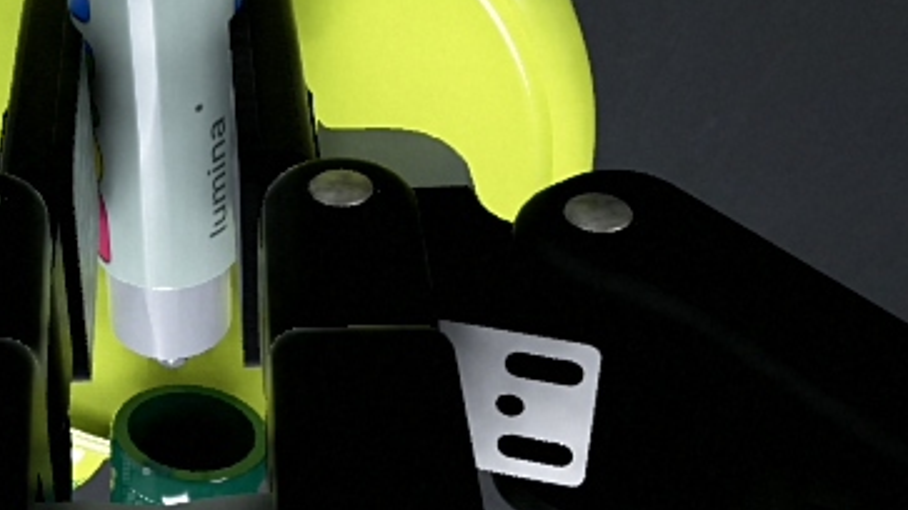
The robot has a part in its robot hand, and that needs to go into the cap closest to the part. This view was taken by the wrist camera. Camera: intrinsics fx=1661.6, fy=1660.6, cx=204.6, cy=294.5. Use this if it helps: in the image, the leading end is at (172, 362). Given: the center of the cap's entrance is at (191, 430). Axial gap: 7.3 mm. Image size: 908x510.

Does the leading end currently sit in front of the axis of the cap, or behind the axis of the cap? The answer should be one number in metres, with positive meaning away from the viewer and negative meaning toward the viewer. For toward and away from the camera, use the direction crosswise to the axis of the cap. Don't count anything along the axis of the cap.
0.0027
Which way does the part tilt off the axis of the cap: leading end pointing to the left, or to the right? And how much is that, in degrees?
7° right
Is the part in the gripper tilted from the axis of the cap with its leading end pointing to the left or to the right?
right
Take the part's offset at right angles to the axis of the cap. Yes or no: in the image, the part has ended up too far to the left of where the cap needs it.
Yes
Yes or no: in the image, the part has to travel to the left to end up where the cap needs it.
No
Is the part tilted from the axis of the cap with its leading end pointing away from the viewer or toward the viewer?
away
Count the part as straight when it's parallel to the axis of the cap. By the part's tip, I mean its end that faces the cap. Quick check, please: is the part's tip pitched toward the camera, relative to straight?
No
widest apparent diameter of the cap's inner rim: 129 px
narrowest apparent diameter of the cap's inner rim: 78 px
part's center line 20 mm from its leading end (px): (165, 231)
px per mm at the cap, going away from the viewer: 5.3
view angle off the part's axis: 44°
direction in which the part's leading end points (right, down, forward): [0.02, 0.72, 0.69]
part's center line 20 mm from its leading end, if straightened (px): (191, 210)
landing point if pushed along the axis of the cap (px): (166, 413)
